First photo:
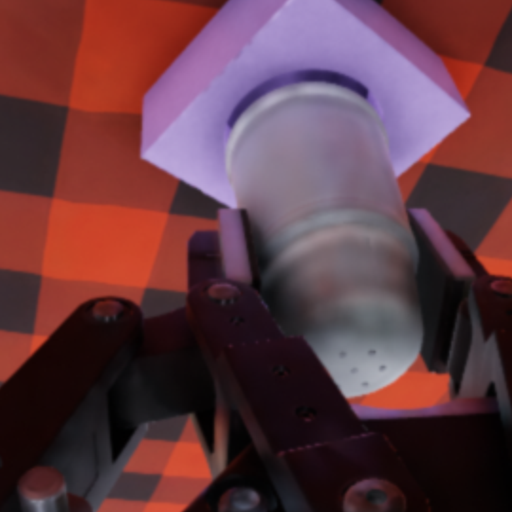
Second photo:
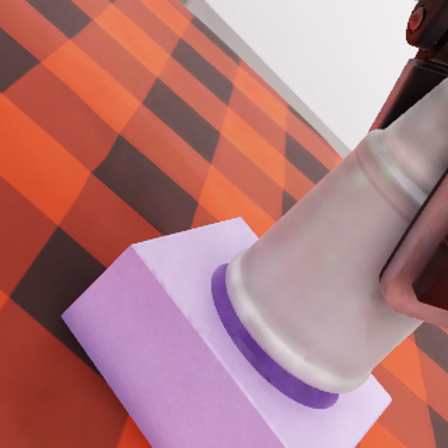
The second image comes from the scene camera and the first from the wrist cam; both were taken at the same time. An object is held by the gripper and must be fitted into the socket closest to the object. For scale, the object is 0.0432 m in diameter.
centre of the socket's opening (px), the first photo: (305, 138)
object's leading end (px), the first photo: (306, 152)
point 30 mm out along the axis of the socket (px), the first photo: (322, 216)
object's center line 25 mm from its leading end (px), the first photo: (320, 211)
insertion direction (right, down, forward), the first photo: [0.01, -0.71, 0.70]
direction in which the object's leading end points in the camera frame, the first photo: [0.03, -0.64, 0.76]
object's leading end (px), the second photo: (293, 321)
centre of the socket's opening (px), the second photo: (276, 331)
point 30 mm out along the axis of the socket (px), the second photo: (366, 259)
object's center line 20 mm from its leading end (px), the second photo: (348, 269)
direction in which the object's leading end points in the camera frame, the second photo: [-0.51, 0.68, 0.52]
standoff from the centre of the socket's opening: 5.6 mm
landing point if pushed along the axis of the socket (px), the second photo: (277, 333)
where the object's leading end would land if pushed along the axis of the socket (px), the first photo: (303, 139)
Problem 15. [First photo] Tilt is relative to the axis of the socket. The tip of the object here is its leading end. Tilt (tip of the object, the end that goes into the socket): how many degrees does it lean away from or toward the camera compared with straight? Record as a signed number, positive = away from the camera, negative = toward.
5°
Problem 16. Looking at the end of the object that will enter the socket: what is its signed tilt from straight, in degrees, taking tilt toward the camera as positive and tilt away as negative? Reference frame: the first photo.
-5°
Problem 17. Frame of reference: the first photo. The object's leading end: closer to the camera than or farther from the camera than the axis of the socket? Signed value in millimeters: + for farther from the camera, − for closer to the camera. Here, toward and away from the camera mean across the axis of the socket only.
0.3
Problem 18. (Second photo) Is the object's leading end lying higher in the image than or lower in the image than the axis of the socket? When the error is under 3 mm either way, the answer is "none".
none
